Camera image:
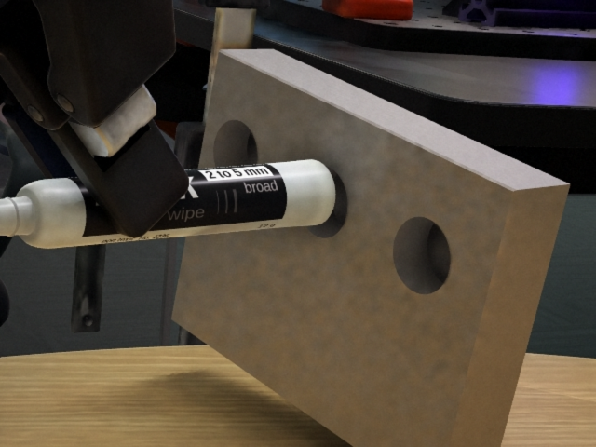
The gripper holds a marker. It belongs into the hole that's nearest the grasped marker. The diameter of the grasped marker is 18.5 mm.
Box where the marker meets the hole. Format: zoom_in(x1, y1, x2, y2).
zoom_in(130, 80, 390, 340)
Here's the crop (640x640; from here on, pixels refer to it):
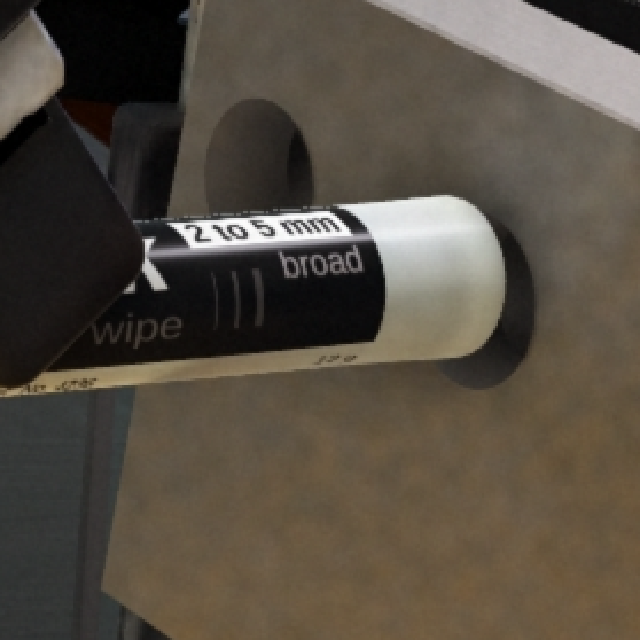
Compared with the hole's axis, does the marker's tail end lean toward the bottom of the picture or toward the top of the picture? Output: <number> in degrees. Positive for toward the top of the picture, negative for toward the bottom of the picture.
1
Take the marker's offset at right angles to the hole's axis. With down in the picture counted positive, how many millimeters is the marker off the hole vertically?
-3 mm
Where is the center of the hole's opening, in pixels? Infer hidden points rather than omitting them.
(472, 299)
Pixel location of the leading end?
(452, 276)
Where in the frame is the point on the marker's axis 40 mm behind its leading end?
(174, 298)
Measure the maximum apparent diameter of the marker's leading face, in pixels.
162 px
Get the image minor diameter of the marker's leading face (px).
108 px
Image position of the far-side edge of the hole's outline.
(412, 305)
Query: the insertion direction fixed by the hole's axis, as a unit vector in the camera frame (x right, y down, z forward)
[0.74, -0.08, 0.67]
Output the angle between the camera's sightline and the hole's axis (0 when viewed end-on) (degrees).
47 deg
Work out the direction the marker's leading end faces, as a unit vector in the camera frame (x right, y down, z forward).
[0.75, -0.07, 0.66]
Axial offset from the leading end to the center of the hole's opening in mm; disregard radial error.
4 mm
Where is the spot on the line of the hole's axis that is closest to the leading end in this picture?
(449, 302)
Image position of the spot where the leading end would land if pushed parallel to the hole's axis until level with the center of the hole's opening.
(475, 274)
